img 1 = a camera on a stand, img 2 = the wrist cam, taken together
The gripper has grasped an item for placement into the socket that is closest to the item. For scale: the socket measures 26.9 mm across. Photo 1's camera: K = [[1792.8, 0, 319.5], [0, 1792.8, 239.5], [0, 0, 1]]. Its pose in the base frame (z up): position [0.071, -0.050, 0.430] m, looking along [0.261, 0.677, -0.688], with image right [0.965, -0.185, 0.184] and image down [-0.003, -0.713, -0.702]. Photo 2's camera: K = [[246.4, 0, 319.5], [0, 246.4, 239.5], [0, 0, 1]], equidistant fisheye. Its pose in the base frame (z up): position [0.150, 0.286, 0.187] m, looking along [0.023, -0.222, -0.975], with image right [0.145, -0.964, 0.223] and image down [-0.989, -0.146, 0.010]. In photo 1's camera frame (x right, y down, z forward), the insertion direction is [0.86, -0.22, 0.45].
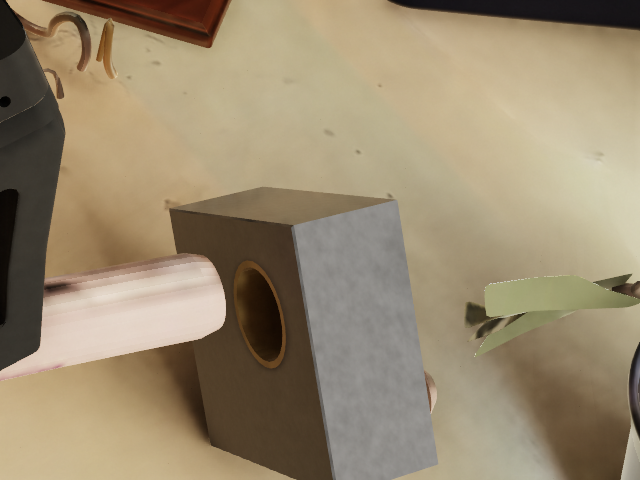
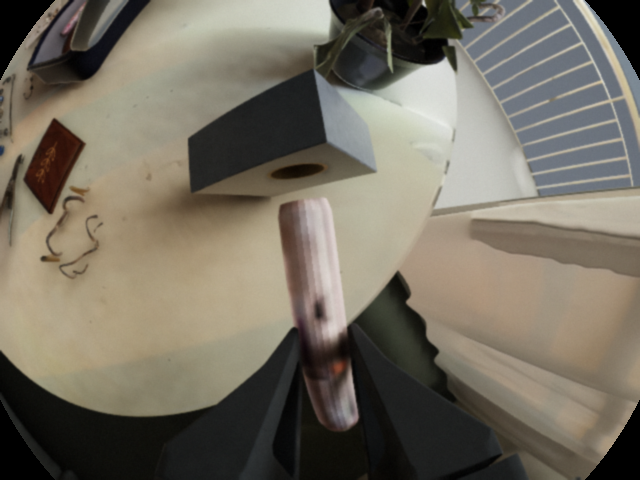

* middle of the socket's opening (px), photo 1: (259, 314)
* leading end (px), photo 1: (208, 292)
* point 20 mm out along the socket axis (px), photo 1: (194, 331)
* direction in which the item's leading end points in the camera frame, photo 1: [0.86, -0.21, 0.46]
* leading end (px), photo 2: (303, 202)
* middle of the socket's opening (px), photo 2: (297, 172)
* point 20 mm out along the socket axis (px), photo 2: (303, 211)
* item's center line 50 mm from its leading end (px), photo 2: (320, 313)
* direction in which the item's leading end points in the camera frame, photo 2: [-0.15, -0.99, -0.03]
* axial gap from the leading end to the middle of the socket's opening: 17 mm
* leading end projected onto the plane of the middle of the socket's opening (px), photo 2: (297, 164)
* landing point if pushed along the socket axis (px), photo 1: (263, 277)
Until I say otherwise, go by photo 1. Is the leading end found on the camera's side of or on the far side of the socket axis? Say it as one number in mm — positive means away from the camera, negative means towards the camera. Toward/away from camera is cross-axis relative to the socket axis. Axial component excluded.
-9
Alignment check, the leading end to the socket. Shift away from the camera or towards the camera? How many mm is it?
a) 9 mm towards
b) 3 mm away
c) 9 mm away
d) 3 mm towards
c
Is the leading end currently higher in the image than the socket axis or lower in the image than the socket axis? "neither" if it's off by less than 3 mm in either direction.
higher
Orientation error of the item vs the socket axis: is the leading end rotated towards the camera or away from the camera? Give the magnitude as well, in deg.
0°
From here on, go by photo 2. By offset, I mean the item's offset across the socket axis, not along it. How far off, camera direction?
13 mm too close to the camera.
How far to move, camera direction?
13 mm away from the camera.
